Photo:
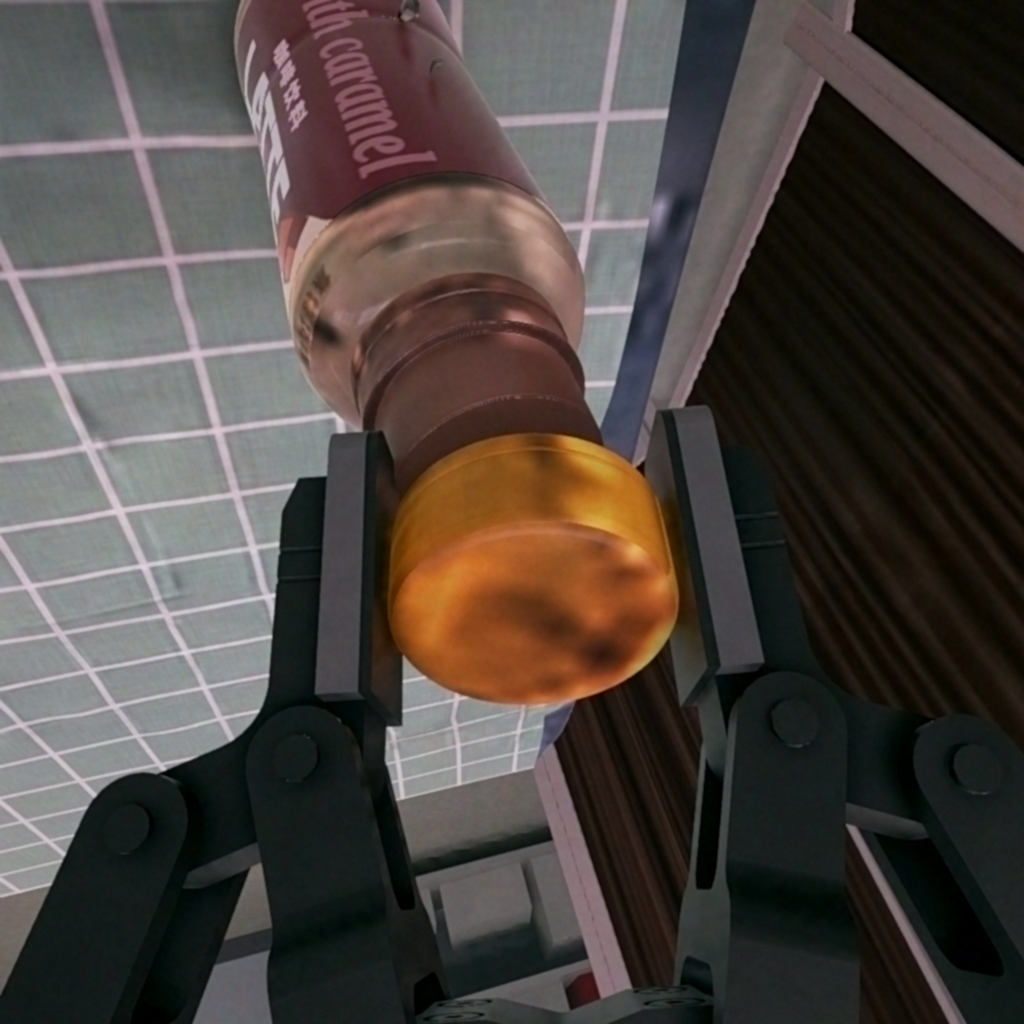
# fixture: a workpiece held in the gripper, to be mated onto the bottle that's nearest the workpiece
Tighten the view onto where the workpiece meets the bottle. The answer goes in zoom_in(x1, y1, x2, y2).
zoom_in(270, 250, 740, 720)
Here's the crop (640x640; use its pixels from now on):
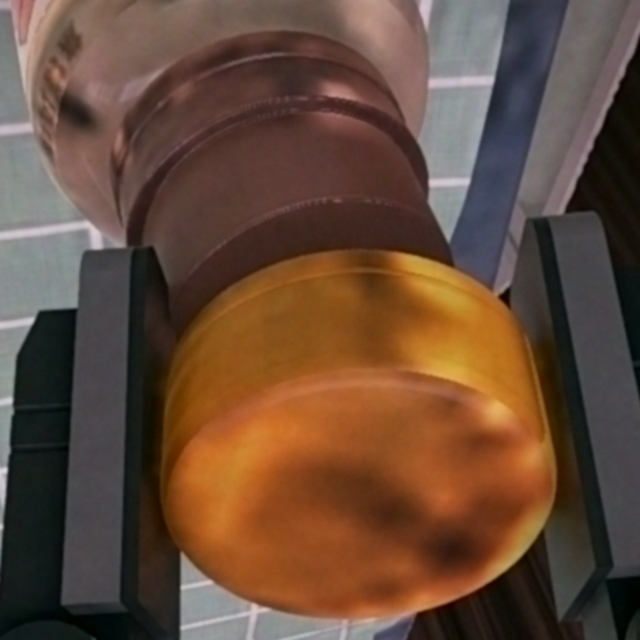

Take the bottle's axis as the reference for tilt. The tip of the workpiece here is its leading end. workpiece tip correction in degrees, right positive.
-10.8

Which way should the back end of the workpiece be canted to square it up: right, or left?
It should be canted right.

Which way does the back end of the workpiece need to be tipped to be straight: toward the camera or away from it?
The back end needs to be tipped away from the camera.

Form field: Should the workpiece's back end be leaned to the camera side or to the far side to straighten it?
The back end should be leaned 11.6° to the far side.

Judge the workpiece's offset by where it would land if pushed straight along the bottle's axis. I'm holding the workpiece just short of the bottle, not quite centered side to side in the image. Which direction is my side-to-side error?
Rightward.

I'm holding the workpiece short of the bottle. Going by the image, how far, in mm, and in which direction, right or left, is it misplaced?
0.7 mm, right

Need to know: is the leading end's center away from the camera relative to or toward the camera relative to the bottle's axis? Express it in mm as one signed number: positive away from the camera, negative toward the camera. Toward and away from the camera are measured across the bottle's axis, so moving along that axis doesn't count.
-0.1

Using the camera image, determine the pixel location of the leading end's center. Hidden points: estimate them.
(351, 394)

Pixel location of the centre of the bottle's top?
(315, 312)

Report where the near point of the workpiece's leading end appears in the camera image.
(309, 253)

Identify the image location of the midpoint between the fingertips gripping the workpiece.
(345, 316)

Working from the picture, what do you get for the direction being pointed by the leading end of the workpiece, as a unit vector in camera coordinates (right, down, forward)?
[-0.04, -0.67, 0.74]

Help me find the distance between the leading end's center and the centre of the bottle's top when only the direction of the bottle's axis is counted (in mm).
12.7 mm

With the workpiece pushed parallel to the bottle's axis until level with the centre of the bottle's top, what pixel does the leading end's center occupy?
(320, 310)
